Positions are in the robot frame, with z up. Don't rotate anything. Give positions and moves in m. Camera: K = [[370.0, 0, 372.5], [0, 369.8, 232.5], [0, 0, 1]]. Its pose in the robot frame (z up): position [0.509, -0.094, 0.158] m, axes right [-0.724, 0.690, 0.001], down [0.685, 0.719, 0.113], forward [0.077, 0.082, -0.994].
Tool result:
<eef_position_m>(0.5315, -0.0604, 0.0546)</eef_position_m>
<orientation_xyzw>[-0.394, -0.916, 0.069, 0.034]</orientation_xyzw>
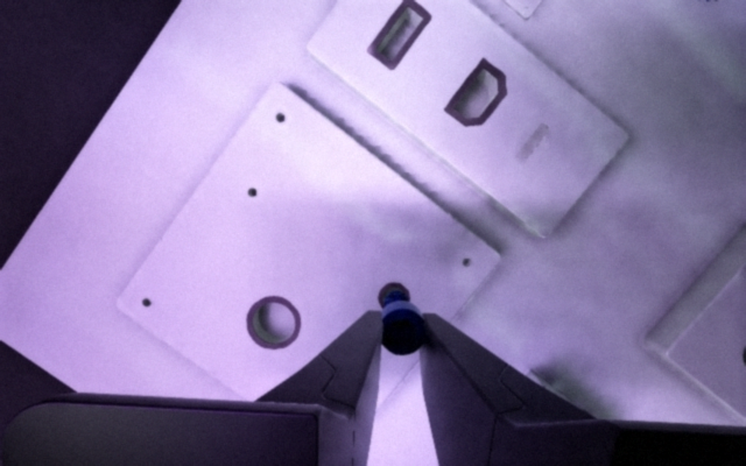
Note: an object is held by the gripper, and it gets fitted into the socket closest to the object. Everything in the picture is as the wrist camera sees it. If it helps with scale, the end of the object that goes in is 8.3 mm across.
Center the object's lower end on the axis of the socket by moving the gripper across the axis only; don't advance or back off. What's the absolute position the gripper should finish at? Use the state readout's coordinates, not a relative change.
(0.5345, -0.0567, 0.0546)

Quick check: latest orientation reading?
[-0.394, -0.916, 0.069, 0.034]
